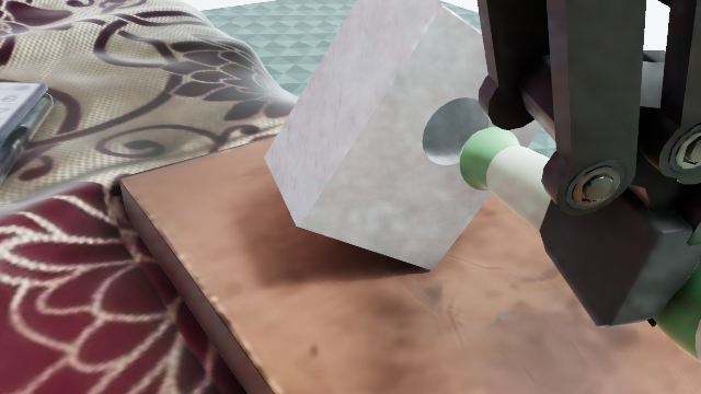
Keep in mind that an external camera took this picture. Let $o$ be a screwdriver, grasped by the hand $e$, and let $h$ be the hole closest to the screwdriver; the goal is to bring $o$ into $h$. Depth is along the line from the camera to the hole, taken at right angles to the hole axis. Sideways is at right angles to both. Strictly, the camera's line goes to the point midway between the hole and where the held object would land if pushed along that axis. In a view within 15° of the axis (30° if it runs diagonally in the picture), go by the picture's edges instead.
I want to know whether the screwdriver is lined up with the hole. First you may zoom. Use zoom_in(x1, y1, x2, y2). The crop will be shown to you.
zoom_in(380, 60, 580, 260)
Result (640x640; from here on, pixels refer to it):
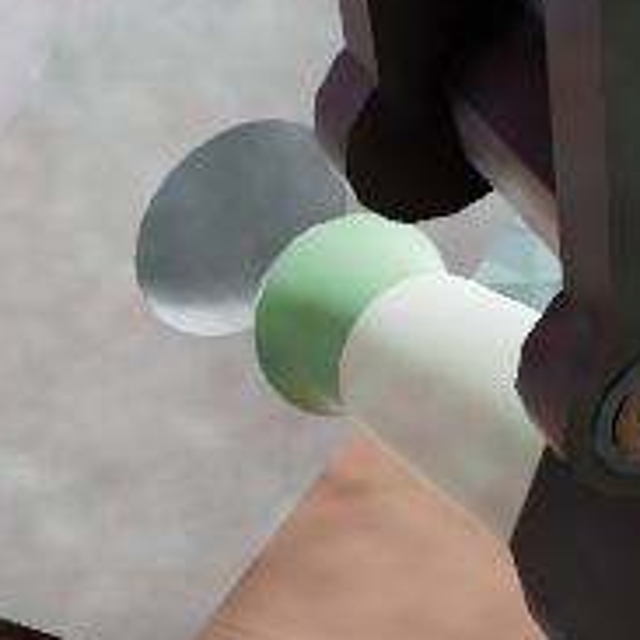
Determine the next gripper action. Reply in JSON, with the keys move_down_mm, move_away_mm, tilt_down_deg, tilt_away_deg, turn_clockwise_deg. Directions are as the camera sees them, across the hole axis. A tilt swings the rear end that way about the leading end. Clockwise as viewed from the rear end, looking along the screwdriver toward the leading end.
{"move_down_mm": 0.5, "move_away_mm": 2.2, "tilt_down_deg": 5, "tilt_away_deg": 14, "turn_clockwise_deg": 0}
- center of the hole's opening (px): (242,230)
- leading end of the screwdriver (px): (340,309)
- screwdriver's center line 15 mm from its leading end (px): (445,375)
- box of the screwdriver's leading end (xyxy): [244, 209, 434, 405]
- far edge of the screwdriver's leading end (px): (406,365)
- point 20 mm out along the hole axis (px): (382,356)
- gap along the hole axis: 16 mm
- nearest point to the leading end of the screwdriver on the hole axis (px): (351,328)
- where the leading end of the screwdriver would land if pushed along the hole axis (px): (231,212)
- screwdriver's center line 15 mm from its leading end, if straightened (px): (463,419)
